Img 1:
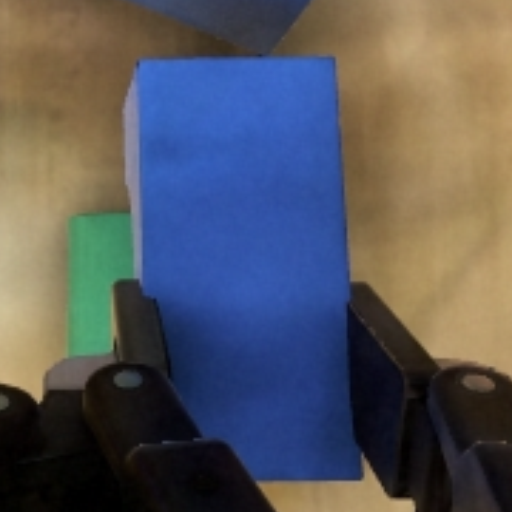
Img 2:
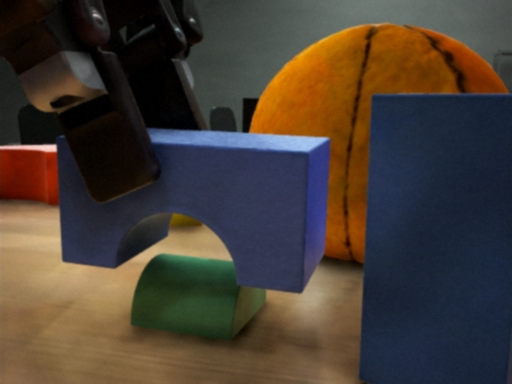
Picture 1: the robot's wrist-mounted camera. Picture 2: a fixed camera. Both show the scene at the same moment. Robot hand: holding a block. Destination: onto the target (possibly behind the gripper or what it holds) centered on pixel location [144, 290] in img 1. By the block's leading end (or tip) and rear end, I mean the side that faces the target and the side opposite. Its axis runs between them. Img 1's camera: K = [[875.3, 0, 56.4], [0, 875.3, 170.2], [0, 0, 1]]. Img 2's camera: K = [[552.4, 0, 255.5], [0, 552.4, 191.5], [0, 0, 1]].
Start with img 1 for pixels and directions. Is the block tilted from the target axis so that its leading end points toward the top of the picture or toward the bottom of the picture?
down
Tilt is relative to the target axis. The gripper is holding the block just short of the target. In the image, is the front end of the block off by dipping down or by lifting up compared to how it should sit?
down
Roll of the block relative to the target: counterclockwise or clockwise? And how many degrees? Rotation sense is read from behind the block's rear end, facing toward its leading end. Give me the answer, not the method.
0.9° counterclockwise
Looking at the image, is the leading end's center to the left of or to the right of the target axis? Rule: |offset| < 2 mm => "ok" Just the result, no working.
right
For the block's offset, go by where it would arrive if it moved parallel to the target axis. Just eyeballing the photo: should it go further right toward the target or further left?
It should go further left.
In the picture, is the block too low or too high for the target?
It's too high in the picture.
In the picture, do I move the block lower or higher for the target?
Move it lower in the picture.
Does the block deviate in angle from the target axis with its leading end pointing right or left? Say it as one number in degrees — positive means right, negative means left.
-2.7
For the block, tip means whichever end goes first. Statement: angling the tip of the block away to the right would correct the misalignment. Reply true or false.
true
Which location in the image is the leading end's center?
(210, 270)
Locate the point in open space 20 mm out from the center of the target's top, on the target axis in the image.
(149, 291)
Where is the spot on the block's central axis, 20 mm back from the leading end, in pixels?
(227, 266)
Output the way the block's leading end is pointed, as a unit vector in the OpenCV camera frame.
[0.00, 0.15, 0.99]
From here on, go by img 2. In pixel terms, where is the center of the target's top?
(203, 259)
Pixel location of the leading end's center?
(198, 258)
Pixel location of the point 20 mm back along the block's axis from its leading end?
(198, 196)
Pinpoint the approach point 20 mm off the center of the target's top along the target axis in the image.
(202, 202)
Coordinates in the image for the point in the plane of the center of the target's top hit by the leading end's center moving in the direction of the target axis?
(198, 272)
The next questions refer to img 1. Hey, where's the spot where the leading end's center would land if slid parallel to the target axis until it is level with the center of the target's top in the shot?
(208, 270)
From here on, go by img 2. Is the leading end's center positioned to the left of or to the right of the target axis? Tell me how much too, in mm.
1.5 mm left
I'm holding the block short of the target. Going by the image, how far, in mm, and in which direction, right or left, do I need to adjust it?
1.5 mm, right
